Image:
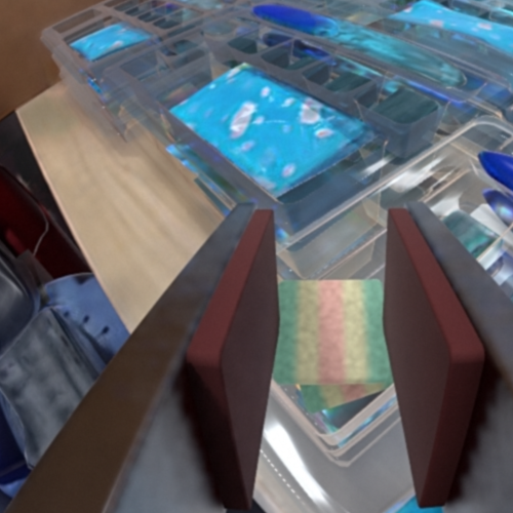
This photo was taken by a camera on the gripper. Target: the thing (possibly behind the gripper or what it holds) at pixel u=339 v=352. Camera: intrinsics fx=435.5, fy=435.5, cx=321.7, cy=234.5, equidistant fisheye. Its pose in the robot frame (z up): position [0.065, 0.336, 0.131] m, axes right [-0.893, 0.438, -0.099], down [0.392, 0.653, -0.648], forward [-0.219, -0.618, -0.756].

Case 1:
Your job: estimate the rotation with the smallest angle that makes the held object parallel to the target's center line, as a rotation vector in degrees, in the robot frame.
[2, 5, 0]
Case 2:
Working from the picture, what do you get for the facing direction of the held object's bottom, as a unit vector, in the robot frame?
[0.09, -0.03, -1.00]
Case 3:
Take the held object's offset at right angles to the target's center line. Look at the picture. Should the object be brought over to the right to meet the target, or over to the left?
right
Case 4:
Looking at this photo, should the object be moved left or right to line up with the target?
It should be moved right.
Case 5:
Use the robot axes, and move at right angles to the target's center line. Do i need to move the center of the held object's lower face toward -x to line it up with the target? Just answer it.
Yes
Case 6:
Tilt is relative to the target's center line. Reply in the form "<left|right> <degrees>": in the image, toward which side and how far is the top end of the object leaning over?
right 5.4
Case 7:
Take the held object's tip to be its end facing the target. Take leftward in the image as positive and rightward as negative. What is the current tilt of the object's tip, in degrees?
5.4°
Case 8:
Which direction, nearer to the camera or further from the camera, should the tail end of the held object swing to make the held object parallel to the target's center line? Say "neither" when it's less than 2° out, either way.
neither
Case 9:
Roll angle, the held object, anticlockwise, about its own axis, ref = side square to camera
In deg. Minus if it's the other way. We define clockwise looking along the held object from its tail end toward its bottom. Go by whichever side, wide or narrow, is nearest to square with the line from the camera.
2.0
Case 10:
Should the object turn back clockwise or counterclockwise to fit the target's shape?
counterclockwise
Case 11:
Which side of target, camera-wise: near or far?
Near.
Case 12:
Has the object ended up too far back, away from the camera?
No
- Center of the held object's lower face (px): (331, 333)
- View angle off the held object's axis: 28.6°
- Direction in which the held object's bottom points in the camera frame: [0.01, 0.66, 0.75]
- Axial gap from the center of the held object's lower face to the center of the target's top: 12.5 mm
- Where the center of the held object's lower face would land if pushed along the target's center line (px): (335, 359)
